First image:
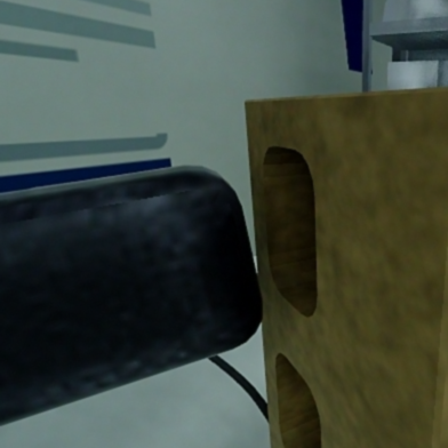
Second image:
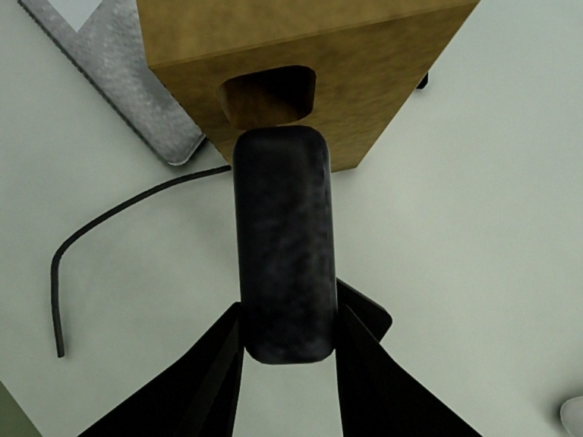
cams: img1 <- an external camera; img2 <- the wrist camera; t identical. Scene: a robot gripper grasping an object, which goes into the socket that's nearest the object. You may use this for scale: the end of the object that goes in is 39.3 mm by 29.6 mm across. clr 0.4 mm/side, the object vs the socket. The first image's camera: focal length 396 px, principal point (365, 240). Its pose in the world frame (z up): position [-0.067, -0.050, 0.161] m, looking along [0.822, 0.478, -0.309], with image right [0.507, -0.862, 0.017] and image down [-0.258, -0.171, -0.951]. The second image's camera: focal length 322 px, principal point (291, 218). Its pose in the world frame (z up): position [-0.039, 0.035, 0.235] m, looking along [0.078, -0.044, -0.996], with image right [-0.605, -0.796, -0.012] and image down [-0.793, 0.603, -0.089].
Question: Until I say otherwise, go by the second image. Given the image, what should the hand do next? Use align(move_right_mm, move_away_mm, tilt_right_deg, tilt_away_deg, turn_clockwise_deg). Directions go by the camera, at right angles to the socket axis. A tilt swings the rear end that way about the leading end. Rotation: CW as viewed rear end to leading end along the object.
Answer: align(-1.6, -1.8, 9, -7, 1)

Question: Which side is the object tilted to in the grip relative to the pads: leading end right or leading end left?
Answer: left

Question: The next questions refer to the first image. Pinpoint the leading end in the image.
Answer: (248, 246)

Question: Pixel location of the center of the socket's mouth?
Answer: (287, 231)

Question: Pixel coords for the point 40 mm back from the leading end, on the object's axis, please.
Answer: (38, 297)

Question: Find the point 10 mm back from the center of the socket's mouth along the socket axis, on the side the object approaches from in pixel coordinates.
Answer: (247, 237)

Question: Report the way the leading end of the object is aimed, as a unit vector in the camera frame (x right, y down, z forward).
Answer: [0.90, -0.24, 0.37]

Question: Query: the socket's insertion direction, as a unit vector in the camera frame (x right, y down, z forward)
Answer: [0.83, -0.16, 0.53]

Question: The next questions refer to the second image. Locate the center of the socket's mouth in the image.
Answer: (269, 103)

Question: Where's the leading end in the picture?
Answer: (280, 134)

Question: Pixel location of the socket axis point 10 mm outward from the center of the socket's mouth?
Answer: (275, 132)

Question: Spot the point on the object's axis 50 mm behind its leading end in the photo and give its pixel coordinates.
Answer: (288, 283)

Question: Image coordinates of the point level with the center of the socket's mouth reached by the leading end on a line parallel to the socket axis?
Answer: (274, 105)

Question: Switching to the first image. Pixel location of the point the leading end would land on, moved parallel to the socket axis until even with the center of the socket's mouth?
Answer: (290, 239)

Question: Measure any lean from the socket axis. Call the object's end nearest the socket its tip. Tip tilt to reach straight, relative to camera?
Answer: 11° away from the camera.

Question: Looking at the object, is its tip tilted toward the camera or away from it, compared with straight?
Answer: toward

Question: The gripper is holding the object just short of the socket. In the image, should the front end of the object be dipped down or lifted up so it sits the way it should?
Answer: down

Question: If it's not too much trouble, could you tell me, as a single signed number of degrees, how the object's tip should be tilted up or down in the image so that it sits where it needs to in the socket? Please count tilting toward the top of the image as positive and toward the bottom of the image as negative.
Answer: -4°
